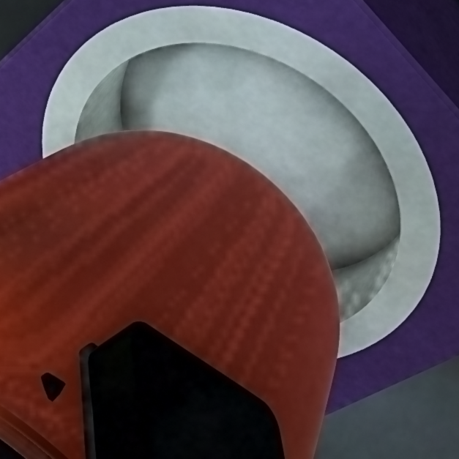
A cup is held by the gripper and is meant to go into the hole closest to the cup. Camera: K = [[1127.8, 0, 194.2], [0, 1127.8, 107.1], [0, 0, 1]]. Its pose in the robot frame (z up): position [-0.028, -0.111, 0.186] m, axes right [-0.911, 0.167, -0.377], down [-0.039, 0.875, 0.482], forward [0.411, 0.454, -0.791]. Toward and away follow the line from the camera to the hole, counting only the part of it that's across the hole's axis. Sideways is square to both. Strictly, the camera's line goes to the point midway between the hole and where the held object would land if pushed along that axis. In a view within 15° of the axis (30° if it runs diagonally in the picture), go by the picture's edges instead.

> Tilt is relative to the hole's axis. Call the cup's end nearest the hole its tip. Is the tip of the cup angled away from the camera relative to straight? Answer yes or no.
yes

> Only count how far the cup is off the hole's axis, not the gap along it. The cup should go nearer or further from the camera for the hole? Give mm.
Nearer, 1.1 mm.

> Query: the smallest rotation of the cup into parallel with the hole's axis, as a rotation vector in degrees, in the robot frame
[-10, 3, 0]

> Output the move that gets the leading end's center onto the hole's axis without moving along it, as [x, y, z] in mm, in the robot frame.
[-0.5, -1.0, 0.0]

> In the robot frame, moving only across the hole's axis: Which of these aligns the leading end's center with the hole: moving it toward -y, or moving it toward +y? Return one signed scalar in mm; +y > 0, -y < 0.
-1.0
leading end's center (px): (171, 289)
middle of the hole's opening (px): (228, 199)
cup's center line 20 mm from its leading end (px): (121, 353)
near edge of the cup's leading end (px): (255, 162)
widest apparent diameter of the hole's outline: 349 px
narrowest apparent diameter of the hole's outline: 265 px
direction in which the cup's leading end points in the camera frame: [0.35, -0.33, 0.88]
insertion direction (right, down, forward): [0.38, -0.48, 0.79]
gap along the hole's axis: 25.4 mm
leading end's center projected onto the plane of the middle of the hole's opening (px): (227, 203)
